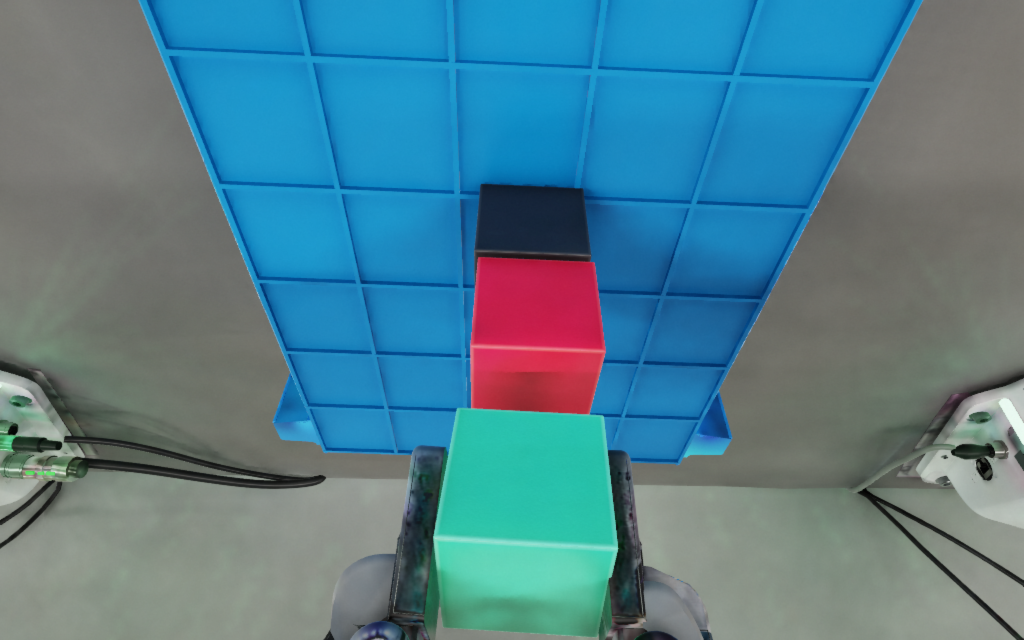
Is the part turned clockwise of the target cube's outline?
No.

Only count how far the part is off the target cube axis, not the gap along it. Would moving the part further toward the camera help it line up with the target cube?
Yes

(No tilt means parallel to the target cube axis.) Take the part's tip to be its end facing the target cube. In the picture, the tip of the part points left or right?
right

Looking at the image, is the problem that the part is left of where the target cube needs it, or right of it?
It's left of it.

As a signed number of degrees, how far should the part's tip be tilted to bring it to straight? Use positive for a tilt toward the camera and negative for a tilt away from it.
+11°

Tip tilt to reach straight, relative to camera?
11° toward the camera.
